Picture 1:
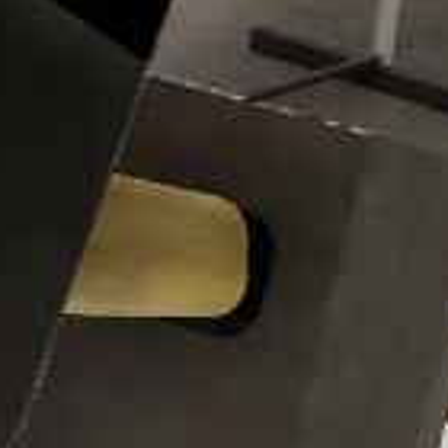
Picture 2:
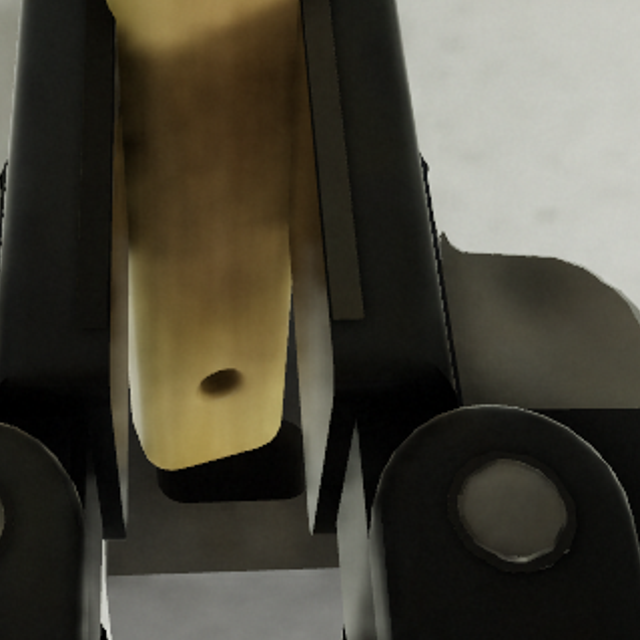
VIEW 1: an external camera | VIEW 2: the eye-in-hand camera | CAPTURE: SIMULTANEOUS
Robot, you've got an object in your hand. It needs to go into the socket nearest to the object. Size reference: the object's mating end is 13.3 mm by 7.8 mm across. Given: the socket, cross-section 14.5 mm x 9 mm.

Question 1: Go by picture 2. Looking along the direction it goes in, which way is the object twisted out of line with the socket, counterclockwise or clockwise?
It's twisted 15° counterclockwise out of line.
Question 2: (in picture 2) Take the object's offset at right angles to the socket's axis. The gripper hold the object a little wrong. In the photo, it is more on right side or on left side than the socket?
Left side
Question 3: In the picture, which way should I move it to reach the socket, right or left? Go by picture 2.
right
